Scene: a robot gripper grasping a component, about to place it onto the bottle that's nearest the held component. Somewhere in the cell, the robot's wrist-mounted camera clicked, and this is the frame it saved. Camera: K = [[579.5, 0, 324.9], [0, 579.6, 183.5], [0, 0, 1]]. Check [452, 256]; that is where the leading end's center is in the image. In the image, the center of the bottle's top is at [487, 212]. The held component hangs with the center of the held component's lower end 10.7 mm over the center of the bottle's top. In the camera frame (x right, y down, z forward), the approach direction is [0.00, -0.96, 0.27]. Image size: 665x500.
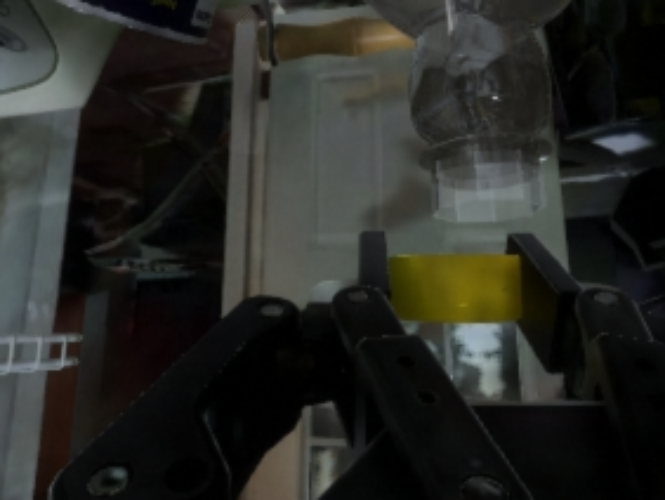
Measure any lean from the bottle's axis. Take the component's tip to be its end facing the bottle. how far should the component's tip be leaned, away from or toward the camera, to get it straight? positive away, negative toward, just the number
+6°
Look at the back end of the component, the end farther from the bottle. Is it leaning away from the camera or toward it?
Away
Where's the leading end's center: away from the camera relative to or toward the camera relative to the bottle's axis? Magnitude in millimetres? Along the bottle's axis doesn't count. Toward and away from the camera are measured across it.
Hard to tell from this view: somewhere between 1.0 mm toward and 11.0 mm away. I'd look again from closer, or from another side.
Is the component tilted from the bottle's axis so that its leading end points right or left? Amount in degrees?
1 degree right
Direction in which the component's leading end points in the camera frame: [0.00, -0.99, 0.16]
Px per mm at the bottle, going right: 4.0
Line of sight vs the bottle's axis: 78 degrees
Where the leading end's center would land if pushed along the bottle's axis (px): [450, 217]
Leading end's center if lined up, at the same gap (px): [490, 253]
